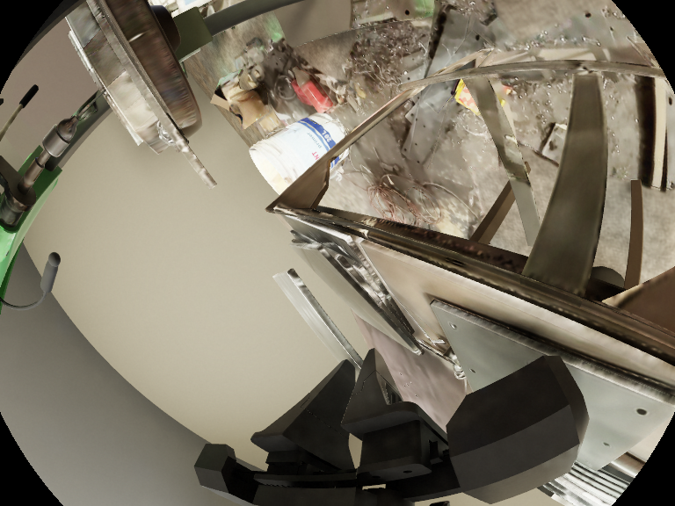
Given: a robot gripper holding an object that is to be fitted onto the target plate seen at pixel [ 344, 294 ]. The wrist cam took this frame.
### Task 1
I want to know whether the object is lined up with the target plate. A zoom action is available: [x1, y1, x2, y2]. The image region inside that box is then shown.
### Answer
[220, 160, 540, 480]
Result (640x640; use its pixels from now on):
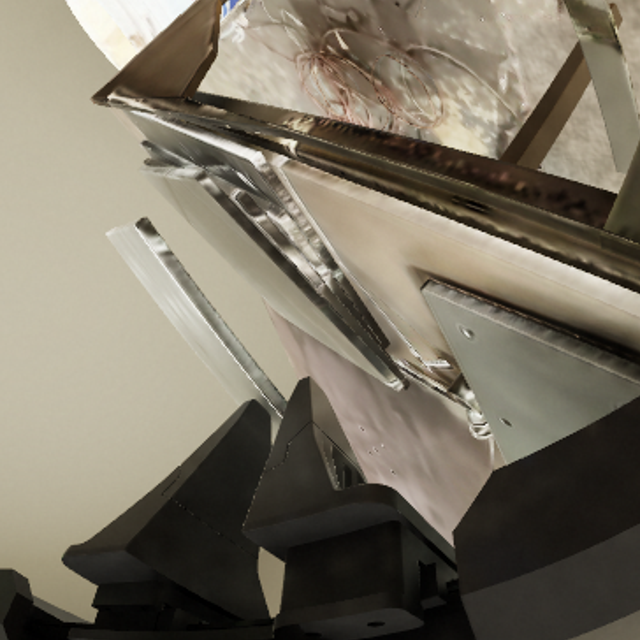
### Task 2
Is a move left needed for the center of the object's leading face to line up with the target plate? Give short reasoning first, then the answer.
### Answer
Leading end at x=218, y=350, target plate at x=250, y=269
Gap along the axis ≈ 36.5 mm
Pushed straight on, it lands at x=280, y=284
Its miss has a component of 32.3 px right
Scale that way ≈ 2.28 px/mm
Offset = 32.3 / 2.28 = 14.2 mm
Answer: yes
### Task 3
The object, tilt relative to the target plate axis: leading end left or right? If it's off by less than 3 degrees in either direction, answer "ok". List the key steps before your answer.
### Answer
Leading end at x=218, y=350
10 mm back along its center line: x=198, y=365
If it were straight, that would be at x=200, y=367
The difference has a component of 3.0 px left
At about 2.51 px/mm, that's 3.0 / 2.51 = 1.2 mm
Its back end leans asin(1.2 / 10) = 7° that way, so its leading end points right
Answer: right
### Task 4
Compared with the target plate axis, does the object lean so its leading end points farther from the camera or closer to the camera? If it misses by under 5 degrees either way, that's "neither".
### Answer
farther
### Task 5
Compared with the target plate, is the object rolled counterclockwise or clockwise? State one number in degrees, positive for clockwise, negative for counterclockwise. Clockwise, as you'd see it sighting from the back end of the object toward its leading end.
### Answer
-8
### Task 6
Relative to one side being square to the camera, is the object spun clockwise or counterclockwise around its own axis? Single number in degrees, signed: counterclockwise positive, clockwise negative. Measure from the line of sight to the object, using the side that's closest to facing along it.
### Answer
-19
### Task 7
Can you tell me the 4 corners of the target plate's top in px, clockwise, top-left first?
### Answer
x=136, y=169, x=196, y=175, x=399, y=394, x=277, y=315
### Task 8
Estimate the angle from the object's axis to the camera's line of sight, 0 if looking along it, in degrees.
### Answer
84
